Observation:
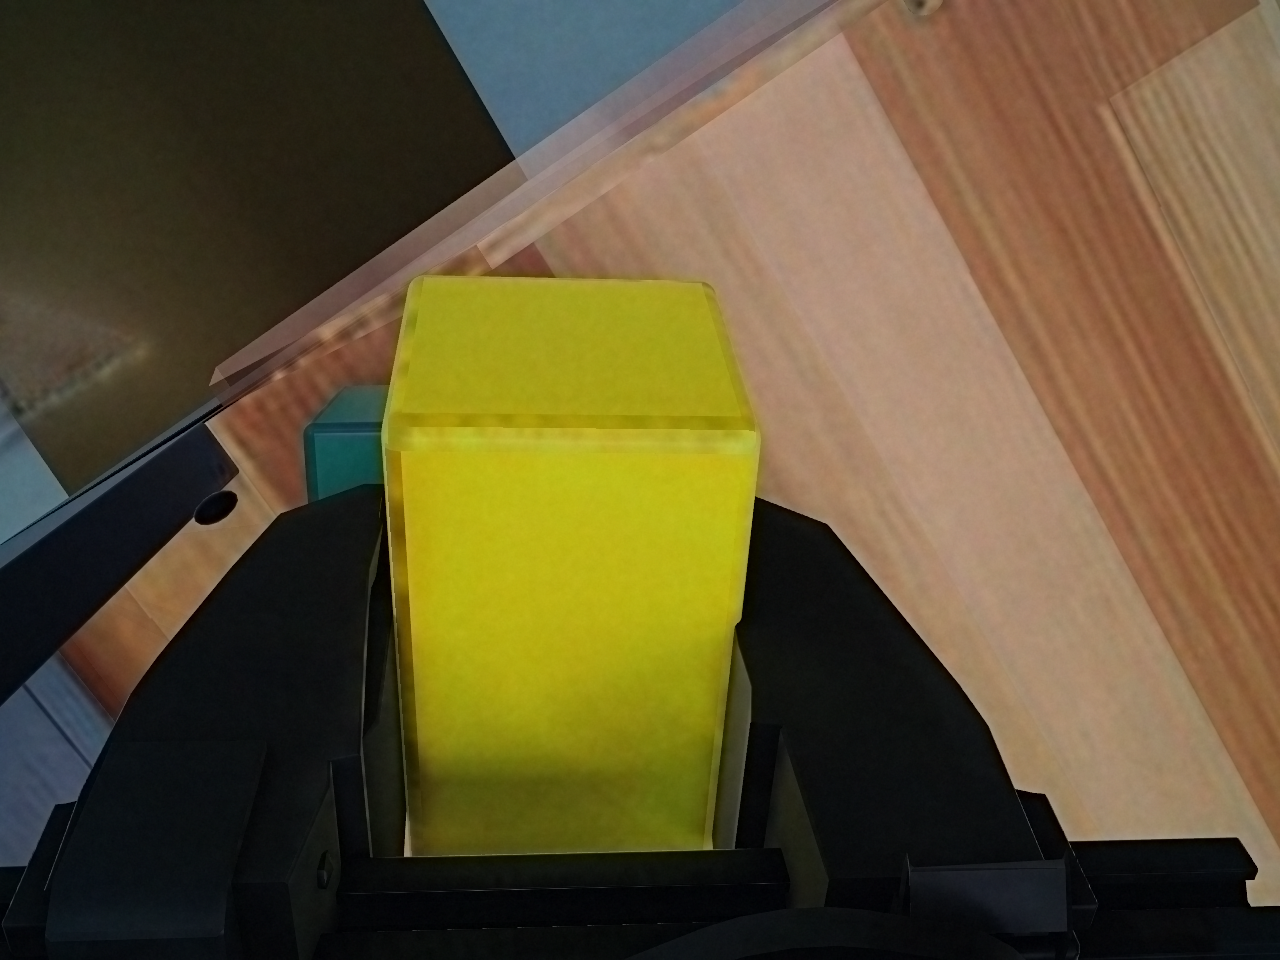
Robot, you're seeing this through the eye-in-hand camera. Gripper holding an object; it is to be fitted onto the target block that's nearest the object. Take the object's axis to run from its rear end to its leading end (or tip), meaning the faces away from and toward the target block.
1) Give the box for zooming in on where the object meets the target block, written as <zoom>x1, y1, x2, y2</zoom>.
<zoom>210, 180, 990, 960</zoom>
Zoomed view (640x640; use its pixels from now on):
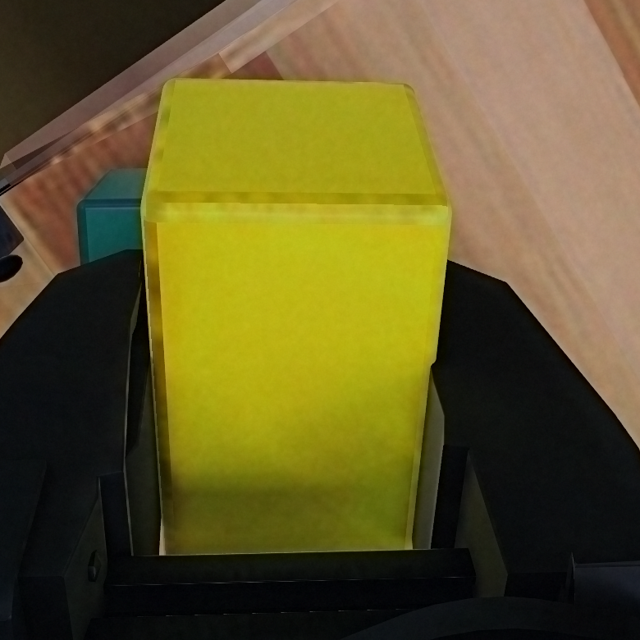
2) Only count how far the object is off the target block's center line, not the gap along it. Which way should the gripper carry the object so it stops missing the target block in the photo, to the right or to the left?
It should carry it to the left.
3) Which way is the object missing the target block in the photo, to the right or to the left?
It's missing it to the right.
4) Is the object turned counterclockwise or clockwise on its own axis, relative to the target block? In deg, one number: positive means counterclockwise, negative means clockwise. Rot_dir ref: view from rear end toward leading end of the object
-1
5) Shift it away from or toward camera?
Away
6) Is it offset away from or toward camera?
Toward
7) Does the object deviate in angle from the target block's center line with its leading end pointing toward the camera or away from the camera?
toward
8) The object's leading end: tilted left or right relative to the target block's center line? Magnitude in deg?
4° left
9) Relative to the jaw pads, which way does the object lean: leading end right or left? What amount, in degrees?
0°
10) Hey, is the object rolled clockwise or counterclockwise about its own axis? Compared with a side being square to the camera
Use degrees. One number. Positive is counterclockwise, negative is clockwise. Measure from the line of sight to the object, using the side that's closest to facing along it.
-2
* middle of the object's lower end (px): (286, 300)
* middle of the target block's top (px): (175, 292)
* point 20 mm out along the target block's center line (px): (160, 334)
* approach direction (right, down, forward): [-0.07, -0.24, 0.97]
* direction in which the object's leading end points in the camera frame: [-0.07, -0.52, 0.85]
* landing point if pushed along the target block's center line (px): (285, 245)
